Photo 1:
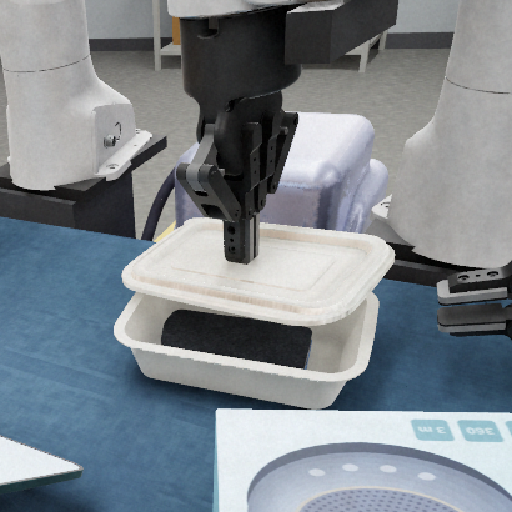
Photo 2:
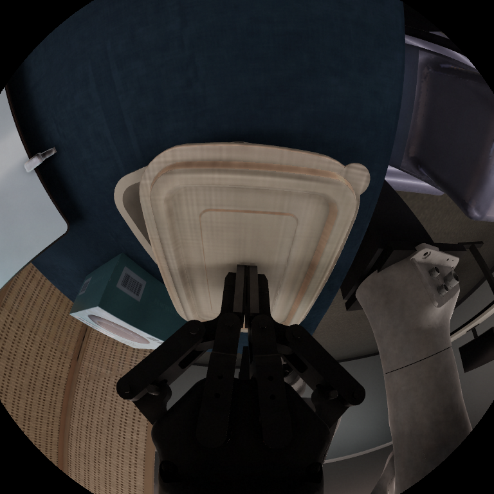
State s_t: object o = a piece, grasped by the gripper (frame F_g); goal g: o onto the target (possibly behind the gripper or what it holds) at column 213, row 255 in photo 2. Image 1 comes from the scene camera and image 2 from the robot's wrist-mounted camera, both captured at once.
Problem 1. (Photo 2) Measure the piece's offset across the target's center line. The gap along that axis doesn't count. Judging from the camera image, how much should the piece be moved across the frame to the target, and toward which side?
25.4 mm toward the left
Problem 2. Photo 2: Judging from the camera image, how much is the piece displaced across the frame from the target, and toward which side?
25.4 mm toward the right
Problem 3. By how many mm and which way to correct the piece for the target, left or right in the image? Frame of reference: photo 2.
25.4 mm left
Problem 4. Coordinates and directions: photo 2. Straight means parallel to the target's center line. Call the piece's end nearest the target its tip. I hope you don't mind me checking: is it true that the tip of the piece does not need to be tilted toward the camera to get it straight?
No
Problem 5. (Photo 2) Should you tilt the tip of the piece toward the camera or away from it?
toward
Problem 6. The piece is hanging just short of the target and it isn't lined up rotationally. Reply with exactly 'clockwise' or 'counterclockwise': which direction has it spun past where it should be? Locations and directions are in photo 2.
clockwise
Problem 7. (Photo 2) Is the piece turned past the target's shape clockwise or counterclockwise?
clockwise
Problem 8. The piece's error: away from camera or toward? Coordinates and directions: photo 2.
Toward the camera.
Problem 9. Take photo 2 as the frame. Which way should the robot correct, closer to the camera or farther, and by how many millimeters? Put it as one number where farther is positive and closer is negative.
+13.2 mm
